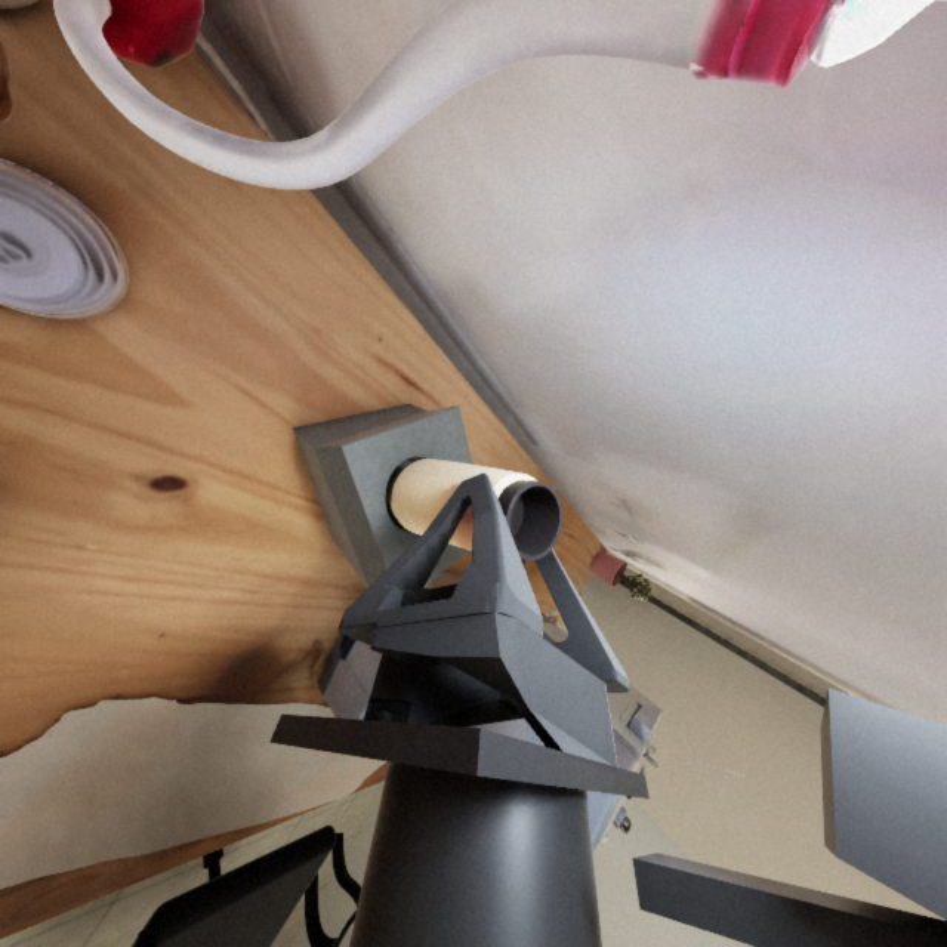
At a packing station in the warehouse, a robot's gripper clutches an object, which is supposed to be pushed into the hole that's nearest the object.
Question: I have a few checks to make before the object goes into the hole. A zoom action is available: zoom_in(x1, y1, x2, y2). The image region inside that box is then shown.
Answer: zoom_in(290, 290, 660, 660)
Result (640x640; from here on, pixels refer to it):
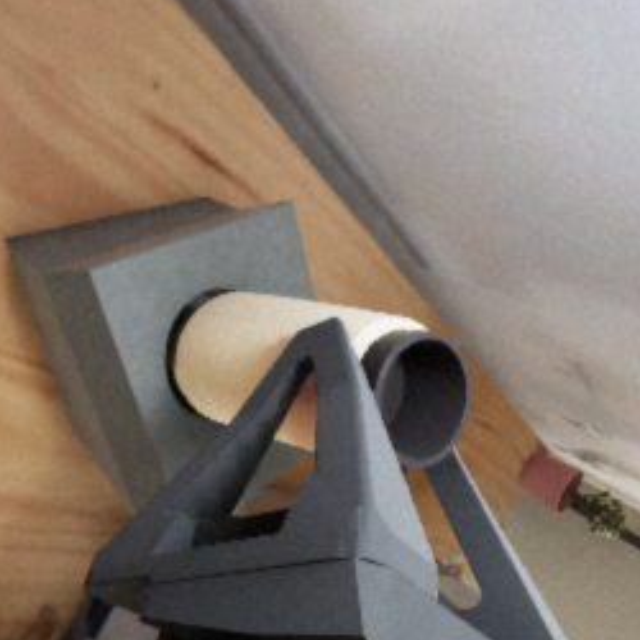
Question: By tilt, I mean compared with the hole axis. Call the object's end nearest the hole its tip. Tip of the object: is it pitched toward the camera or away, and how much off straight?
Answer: Away, 14°
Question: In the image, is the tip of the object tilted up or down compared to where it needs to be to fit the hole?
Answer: up
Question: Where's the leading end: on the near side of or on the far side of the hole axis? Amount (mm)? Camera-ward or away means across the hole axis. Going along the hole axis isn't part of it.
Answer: Near side, 1.4 mm
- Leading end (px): (232, 355)
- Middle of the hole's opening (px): (222, 354)
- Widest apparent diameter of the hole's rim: 133 px
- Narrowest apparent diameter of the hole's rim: 104 px
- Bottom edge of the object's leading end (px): (223, 416)
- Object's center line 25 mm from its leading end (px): (260, 362)
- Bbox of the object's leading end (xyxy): [172, 294, 284, 416]
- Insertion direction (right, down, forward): [-0.75, -0.03, 0.66]
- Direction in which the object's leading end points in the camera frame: [-0.57, -0.04, 0.82]
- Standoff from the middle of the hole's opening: 8.5 mm
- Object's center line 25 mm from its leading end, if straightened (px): (273, 360)
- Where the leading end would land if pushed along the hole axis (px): (219, 354)
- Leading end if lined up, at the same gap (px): (234, 355)
